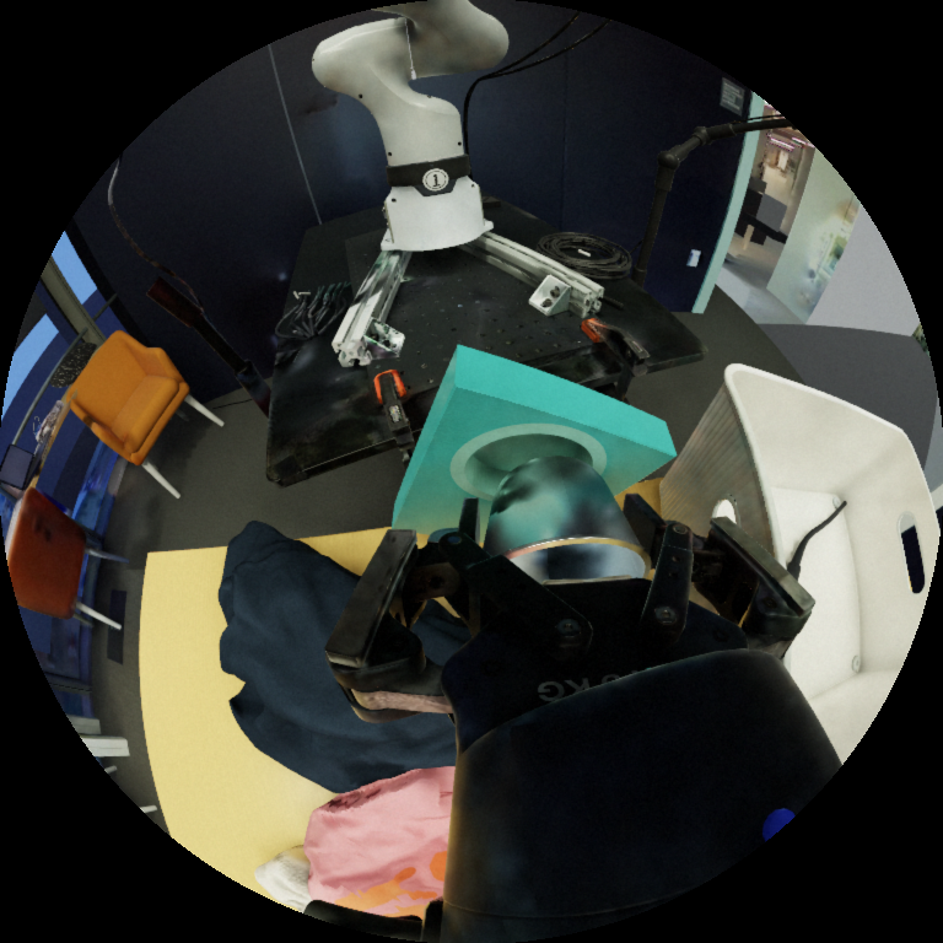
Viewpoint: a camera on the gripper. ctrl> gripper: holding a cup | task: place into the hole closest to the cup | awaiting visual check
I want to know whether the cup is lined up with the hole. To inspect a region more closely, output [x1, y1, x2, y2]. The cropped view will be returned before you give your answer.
[360, 350, 670, 660]
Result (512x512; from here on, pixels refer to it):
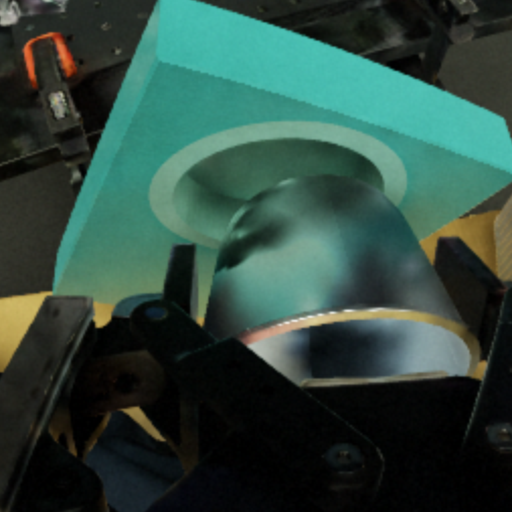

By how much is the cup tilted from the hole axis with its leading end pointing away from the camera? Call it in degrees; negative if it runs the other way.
15

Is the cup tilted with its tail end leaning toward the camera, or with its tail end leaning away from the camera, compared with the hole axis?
Toward

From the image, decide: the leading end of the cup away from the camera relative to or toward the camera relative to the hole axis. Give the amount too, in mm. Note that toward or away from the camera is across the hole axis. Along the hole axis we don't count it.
Away, 11.8 mm

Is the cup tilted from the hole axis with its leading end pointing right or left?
Left

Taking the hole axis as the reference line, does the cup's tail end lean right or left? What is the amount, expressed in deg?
Right, 3°

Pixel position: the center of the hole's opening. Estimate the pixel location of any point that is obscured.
[278, 201]

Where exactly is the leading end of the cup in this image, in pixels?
[312, 236]

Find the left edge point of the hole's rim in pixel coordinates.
[175, 210]

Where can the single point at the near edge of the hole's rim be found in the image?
[269, 139]

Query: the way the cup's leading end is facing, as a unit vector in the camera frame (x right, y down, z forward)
[0.03, -0.70, 0.71]

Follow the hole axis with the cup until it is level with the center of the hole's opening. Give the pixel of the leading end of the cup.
[310, 216]
